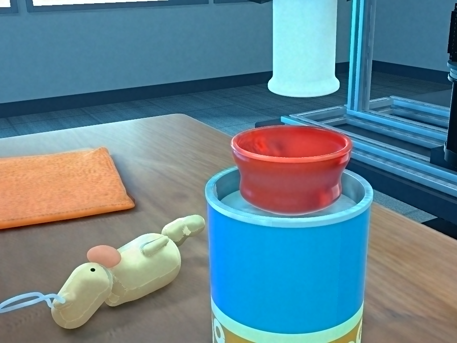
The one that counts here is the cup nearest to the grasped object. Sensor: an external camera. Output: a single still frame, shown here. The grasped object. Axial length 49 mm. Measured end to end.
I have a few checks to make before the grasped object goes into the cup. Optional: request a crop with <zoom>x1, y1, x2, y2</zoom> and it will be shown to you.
<zoom>190, 0, 440, 250</zoom>
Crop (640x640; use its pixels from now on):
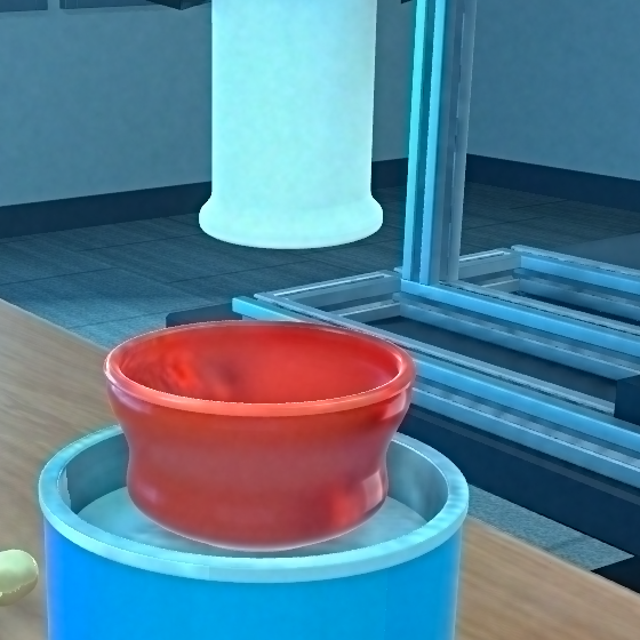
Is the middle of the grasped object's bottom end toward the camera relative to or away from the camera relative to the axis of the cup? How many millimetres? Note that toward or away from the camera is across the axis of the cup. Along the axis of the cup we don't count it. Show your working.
Leading end at [290, 224], cup at [257, 358]
Gap along the axis ≈ 17.1 mm
Pushed straight in, it lands at [287, 326]
Its miss has a component of 32.3 px away from the camera
Scale that way ≈ 1.71 px/mm
Offset = 32.3 / 1.71 = 18.9 mm
Answer: 18.9 mm away
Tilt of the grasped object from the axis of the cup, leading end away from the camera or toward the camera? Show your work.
If it were straight, the grasped object would be seen about 79° from end-on
It's seen about 75° from end-on
Its back end leans 79 - 75 = 4° toward the camera, so its leading end points away from the camera
Answer: Away
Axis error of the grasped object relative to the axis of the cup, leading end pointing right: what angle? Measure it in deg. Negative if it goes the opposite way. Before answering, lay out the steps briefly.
Leading end at [290, 224]
30 mm back along its center line: [293, 32]
If it were straight, that would be at [295, 30]
The difference has a component of 1.8 px left
At about 6.58 px/mm, that's 1.8 / 6.58 = 0.3 mm
Its back end leans asin(0.3 / 30) = 1° that way, so its leading end points right
Answer: +1
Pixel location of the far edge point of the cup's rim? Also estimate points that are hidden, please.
[260, 321]
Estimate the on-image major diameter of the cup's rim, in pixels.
283
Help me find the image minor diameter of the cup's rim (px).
80
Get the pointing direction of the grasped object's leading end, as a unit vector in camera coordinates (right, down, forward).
[0.04, 0.91, 0.41]
